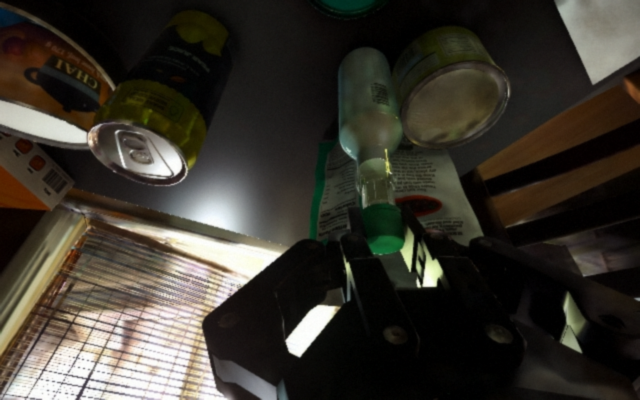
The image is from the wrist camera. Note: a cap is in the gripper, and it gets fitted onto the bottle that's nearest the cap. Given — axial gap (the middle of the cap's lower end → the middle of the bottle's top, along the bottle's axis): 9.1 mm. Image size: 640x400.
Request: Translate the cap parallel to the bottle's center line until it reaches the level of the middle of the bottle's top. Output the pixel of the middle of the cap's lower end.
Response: [378, 202]
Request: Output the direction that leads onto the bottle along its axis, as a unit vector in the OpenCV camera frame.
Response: [0.03, -0.81, 0.59]
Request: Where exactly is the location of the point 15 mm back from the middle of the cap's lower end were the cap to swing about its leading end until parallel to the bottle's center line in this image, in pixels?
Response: [382, 237]
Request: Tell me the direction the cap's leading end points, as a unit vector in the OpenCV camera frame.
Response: [0.02, -0.81, 0.59]
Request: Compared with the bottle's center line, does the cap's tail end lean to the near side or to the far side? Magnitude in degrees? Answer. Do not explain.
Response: 0°
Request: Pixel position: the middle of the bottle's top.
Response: [379, 208]
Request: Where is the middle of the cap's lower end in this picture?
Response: [379, 215]
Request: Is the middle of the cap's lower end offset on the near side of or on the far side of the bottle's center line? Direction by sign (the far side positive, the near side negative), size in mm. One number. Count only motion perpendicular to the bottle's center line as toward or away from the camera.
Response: -6.9
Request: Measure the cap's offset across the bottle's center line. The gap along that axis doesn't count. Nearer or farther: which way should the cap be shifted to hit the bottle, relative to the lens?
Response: Farther
